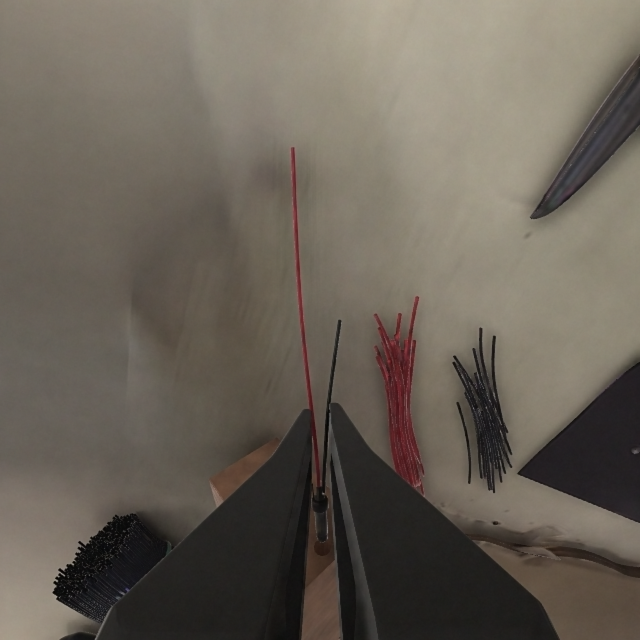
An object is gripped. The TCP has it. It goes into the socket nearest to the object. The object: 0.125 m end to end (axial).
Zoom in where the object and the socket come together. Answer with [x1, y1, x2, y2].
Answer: [210, 410, 440, 640]
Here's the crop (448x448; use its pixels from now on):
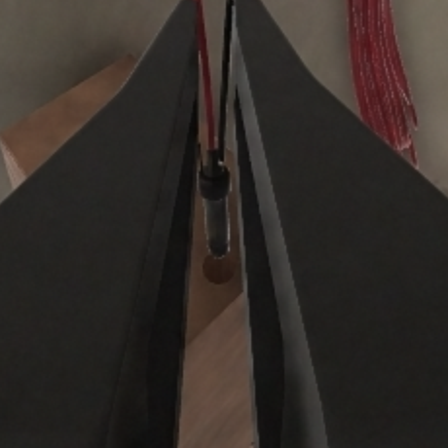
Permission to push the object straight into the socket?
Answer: Not yet. Swing the object's rear end 19 degrees closer to the camera, pivoting on its leading end. Move the object 9.0 mm farther from the camera. Then slide it straight in.
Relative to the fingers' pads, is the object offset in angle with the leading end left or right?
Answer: Right
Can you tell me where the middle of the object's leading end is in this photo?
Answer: (219, 252)
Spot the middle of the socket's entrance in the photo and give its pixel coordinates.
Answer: (221, 266)
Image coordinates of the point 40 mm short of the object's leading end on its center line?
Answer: (206, 27)
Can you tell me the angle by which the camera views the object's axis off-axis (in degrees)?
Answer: 51 degrees
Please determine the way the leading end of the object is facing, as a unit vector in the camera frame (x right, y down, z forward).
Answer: [0.05, 0.99, 0.10]
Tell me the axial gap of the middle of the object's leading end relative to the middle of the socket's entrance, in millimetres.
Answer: 18.7 mm
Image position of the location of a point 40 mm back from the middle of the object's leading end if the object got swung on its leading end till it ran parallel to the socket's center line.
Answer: (203, 78)
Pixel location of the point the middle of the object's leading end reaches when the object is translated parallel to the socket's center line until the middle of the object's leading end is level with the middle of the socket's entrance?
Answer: (224, 317)
